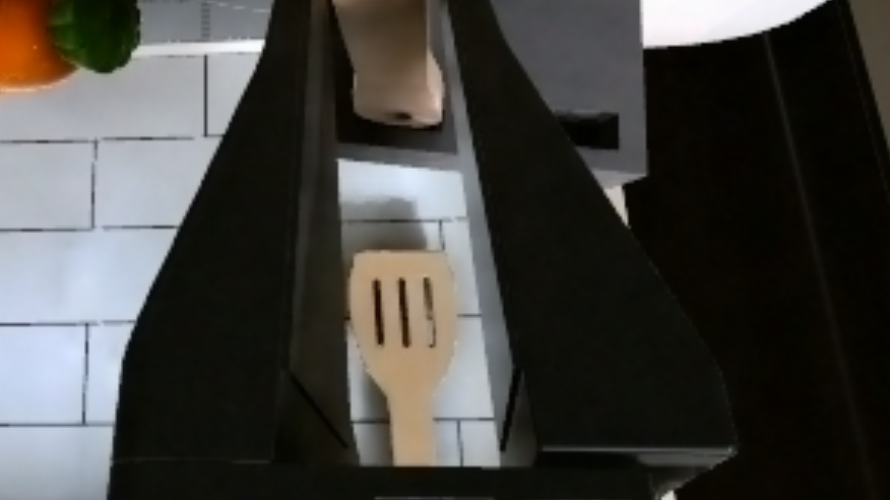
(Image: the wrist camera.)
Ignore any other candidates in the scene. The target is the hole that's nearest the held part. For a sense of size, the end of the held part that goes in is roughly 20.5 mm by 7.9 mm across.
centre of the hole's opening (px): [399, 110]
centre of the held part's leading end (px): [400, 109]
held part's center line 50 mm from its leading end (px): [392, 48]
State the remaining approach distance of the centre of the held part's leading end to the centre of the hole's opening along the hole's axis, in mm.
Can't tell exactly when looking along the axis: probably 0 to 9 mm. A look from the side would settle it.
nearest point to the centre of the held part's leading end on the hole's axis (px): [399, 109]
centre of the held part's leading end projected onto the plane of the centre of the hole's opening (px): [399, 110]
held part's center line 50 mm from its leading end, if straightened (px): [416, 65]
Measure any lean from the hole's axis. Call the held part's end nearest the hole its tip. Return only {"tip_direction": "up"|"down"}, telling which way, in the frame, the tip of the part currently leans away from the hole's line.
{"tip_direction": "down"}
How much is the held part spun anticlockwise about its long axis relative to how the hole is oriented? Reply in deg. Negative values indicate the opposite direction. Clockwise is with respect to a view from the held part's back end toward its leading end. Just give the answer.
-1
